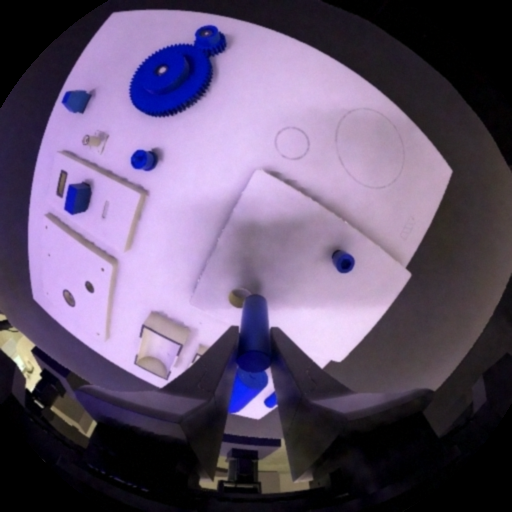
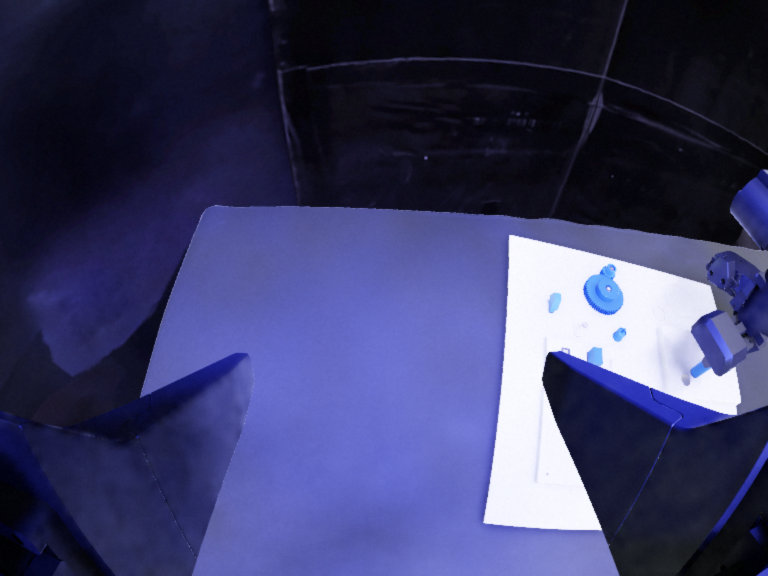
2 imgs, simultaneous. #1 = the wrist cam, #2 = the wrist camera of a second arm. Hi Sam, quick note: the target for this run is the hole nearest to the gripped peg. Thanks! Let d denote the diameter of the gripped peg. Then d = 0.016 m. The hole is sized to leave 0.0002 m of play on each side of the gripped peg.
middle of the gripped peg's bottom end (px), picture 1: (255, 304)
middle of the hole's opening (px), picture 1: (240, 298)
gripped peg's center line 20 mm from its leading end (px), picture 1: (254, 323)
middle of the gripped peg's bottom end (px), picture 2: (694, 372)
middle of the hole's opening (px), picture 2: (685, 380)
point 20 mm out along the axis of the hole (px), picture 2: (695, 374)
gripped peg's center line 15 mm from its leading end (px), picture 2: (701, 368)
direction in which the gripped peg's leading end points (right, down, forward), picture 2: [-0.01, 0.56, 0.83]
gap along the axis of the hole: 10 mm
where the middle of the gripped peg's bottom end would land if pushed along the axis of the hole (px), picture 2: (689, 376)
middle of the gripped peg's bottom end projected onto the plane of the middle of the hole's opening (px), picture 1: (255, 296)

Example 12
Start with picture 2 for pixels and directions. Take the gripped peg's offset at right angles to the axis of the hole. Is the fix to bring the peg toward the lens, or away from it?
Toward the lens, 11 mm.

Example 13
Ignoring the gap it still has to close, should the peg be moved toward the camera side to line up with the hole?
Yes
